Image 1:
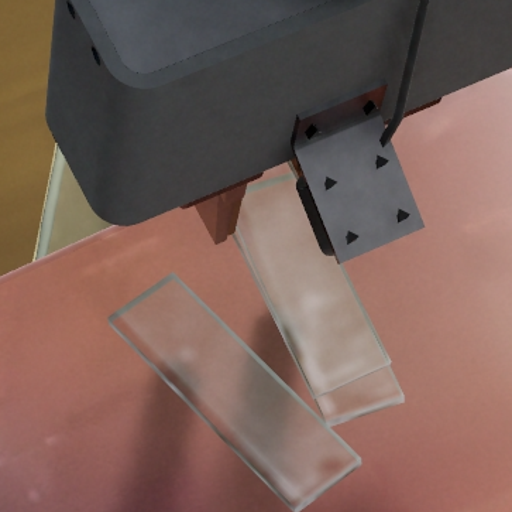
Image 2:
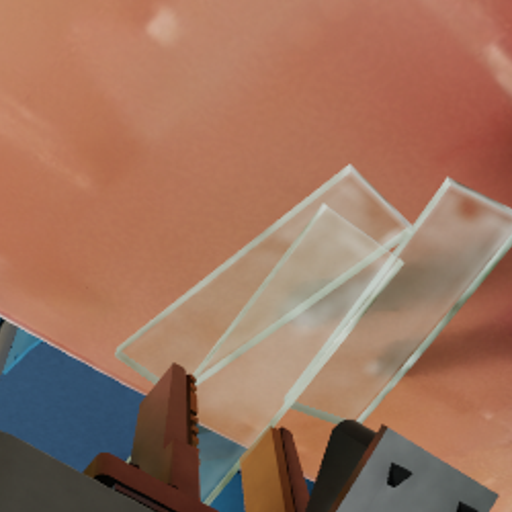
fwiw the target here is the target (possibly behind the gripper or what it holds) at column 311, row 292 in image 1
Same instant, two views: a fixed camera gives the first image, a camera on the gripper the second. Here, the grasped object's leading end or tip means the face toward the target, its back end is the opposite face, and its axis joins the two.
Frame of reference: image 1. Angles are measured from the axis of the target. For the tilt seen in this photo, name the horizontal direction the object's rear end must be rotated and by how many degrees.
Left, 11°
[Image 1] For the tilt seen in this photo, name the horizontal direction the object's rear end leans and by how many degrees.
Right, 11°
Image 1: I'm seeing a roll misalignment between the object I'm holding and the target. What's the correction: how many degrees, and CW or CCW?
7° CW
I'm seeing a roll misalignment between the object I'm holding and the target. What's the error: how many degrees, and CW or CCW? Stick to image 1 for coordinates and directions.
7° CCW
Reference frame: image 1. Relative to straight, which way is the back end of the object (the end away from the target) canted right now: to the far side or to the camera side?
Camera side
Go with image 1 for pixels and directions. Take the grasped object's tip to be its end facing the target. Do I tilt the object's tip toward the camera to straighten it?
Yes.
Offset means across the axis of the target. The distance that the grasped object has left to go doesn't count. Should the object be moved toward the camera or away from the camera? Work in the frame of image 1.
toward the camera
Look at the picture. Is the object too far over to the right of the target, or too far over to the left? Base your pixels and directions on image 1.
left
